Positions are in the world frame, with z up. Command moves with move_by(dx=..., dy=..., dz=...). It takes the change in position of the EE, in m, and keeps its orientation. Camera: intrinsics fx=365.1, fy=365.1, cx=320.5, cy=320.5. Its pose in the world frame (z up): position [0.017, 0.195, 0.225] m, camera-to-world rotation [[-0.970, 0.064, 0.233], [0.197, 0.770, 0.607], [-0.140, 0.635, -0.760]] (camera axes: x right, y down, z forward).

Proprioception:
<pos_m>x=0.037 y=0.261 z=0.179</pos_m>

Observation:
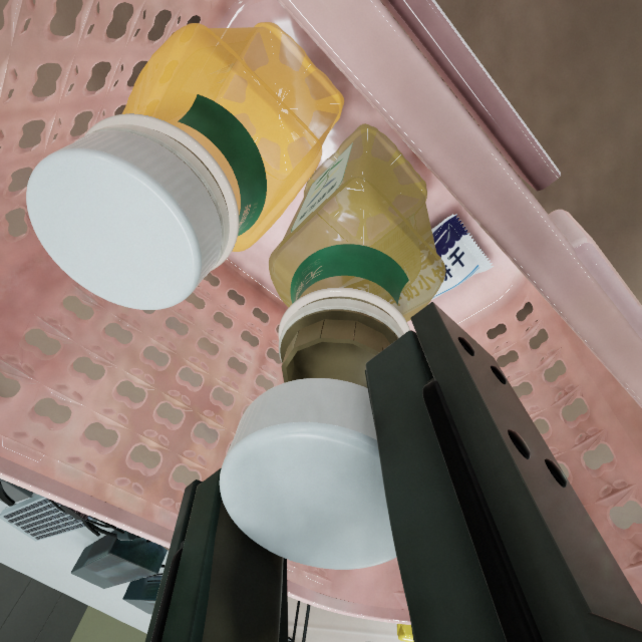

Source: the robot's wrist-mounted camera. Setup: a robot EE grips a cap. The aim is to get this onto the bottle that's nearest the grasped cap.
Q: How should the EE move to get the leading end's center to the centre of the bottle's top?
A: move_by(dx=0.002, dy=0.009, dz=-0.028)
